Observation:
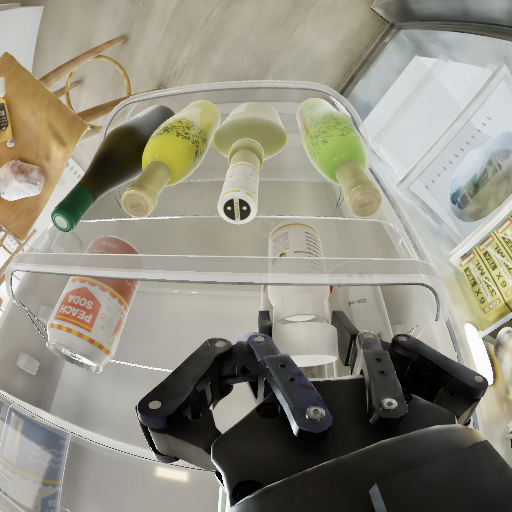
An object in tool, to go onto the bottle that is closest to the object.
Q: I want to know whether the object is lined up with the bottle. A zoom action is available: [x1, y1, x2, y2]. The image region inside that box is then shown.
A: [250, 290, 360, 400]
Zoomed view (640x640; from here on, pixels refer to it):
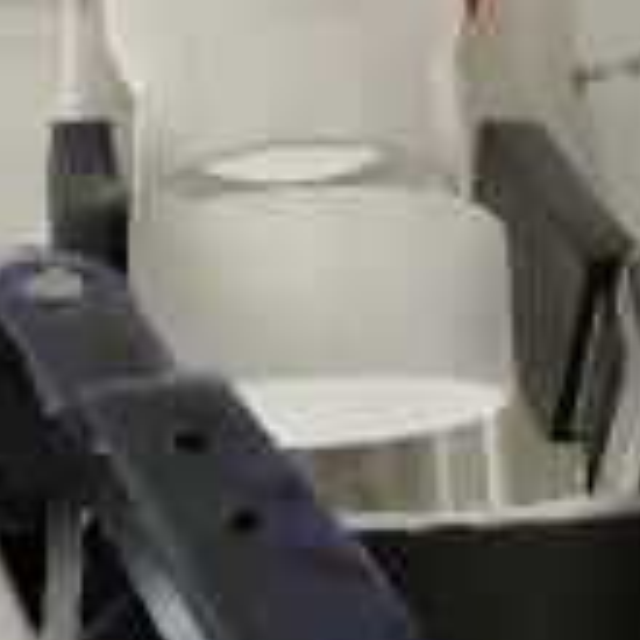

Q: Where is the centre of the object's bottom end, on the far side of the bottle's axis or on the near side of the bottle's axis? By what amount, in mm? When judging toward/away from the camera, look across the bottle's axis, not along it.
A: Near side, 4.4 mm

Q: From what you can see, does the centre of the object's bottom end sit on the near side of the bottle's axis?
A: Yes

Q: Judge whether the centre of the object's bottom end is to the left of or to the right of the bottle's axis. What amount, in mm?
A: Right, 0.1 mm

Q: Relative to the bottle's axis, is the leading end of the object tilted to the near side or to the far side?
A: Near side

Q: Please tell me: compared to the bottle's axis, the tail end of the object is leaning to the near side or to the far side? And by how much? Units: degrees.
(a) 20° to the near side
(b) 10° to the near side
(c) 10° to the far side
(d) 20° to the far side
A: c

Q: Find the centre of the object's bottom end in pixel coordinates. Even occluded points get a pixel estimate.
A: [302, 250]

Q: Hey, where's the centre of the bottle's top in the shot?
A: [299, 223]

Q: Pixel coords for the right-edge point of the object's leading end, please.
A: [503, 235]

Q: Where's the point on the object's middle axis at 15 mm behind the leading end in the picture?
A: [306, 384]

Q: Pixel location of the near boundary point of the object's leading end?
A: [298, 186]

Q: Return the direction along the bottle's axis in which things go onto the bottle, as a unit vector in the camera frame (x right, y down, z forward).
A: [0.05, -0.73, 0.68]

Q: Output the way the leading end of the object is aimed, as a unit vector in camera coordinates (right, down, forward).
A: [0.03, -0.83, 0.55]

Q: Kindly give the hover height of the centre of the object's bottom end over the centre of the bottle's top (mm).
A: 5.5 mm

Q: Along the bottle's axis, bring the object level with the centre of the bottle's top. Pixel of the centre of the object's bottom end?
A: [299, 205]

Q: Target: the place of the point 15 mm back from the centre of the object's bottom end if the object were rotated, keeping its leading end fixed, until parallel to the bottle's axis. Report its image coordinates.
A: [308, 377]
